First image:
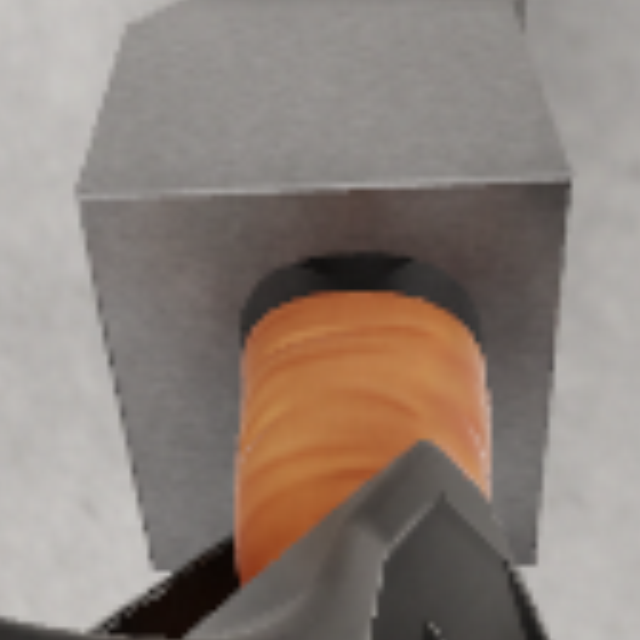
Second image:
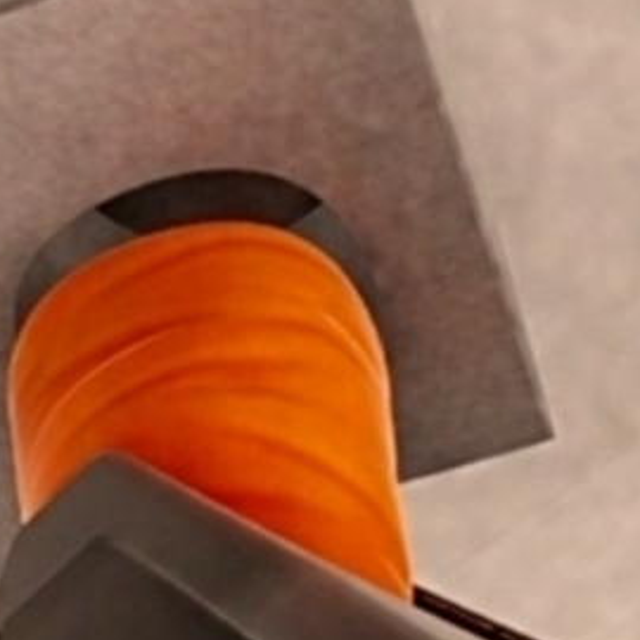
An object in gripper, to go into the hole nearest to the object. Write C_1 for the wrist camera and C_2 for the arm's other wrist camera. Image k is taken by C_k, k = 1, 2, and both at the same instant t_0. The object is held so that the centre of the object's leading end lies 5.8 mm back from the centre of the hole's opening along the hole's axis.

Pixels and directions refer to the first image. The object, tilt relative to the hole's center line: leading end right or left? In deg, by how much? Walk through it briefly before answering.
Leading end at (360, 378)
10 mm back along its center line: (360, 434)
If it were straight, that would be at (363, 438)
The difference has a component of 2.9 px left
At about 8.29 px/mm, that's 2.9 / 8.29 = 0.3 mm
Its back end leans asin(0.3 / 10) = 2° that way, so its leading end points right
Final answer: right, 2 degrees
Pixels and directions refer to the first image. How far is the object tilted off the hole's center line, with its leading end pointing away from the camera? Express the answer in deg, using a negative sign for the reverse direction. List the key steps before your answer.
Leading end at (360, 378)
10 mm back along its center line: (360, 434)
If it were straight, that would be at (363, 438)
The difference has a component of 3.8 px towards the camera
At about 5.73 px/mm, that's 3.8 / 5.73 = 0.7 mm
Its back end leans asin(0.7 / 10) = 4° that way, so its leading end points away from the camera
Final answer: 4
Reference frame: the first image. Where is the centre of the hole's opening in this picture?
(356, 346)
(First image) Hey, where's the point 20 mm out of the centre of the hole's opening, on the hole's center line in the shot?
(362, 465)
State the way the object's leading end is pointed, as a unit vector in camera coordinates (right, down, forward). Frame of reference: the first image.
[0.08, -0.49, 0.87]
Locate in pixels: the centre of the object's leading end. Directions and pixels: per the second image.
(197, 370)
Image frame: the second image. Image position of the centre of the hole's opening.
(198, 324)
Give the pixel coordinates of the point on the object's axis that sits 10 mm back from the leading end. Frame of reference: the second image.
(202, 449)
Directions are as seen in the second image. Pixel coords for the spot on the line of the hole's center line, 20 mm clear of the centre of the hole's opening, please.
(195, 491)
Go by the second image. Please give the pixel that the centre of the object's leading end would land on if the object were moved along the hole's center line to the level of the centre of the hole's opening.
(198, 326)
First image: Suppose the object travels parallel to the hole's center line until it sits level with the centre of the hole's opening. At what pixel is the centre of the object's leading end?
(358, 347)
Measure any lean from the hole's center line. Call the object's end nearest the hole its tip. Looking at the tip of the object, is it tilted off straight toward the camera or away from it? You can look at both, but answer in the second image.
Away
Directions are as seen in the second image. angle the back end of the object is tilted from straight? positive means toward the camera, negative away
+3°
